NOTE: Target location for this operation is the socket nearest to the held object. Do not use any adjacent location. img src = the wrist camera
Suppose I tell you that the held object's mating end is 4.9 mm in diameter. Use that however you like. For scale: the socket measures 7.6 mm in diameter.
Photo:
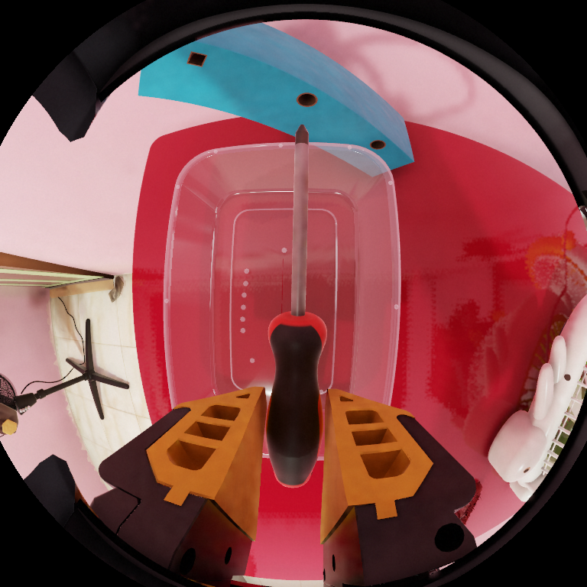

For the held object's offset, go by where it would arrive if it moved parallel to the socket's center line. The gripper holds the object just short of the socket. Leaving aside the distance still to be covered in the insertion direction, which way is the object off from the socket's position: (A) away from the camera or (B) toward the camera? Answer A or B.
B
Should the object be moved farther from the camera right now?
Yes
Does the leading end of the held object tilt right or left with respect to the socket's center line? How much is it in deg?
0°
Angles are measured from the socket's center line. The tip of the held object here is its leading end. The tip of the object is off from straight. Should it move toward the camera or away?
away
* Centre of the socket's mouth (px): [307, 100]
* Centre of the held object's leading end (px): [302, 124]
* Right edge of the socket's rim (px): [315, 100]
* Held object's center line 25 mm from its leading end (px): [300, 186]
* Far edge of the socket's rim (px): [306, 105]
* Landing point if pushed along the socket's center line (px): [302, 89]
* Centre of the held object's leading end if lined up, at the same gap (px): [307, 136]
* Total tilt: 10°
